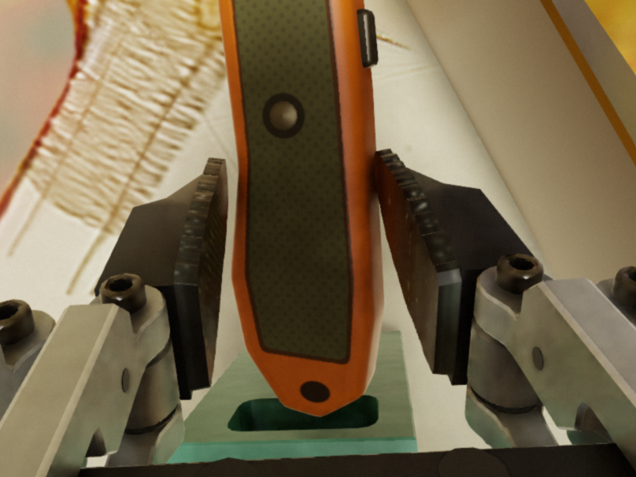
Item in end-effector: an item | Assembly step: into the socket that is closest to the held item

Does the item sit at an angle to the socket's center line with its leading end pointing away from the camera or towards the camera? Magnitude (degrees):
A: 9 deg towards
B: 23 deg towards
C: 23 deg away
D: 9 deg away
D
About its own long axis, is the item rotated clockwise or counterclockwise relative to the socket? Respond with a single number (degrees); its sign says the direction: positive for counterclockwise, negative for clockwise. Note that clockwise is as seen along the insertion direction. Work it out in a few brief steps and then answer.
Across its leading end, its midline runs from (297, 400) to (342, 406)
Matched to the socket, that would run from (295, 403) to (343, 403)
So it's rolled about 13° clockwise
=> -13
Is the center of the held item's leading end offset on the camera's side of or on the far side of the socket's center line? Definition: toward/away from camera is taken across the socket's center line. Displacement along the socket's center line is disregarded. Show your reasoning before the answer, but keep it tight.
Leading end at (319, 403), socket at (304, 412)
Gap along the axis ≈ 5.0 mm
Pushed straight in, it lands at (321, 424)
Its miss has a component of 13.7 px towards the camera
Scale that way ≈ 1.55 px/mm
Offset = 13.7 / 1.55 = 8.8 mm
=> Camera's side
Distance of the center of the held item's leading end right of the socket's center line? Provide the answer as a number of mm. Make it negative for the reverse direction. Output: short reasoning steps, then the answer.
Leading end at (319, 403), socket at (304, 412)
Gap along the axis ≈ 5.0 mm
Pushed straight in, it lands at (321, 424)
Its miss has a component of 15.8 px right
Scale that way ≈ 4.03 px/mm
Offset = 15.8 / 4.03 = 3.9 mm
=> 3.9
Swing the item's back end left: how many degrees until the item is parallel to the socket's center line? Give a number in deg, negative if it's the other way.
0
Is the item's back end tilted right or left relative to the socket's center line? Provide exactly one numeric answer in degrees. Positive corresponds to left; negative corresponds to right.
0
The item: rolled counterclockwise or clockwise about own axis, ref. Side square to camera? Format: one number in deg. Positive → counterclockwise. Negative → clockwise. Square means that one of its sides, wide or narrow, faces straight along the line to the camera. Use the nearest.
-20
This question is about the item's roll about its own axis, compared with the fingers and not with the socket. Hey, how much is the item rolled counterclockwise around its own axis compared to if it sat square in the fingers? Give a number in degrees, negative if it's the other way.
-22
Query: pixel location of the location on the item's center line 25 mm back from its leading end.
(311, 304)
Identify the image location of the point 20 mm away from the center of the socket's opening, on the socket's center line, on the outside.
(297, 333)
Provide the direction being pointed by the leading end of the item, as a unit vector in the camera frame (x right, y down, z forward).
[0.08, 0.99, 0.15]
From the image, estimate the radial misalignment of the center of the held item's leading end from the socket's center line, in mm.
9.7
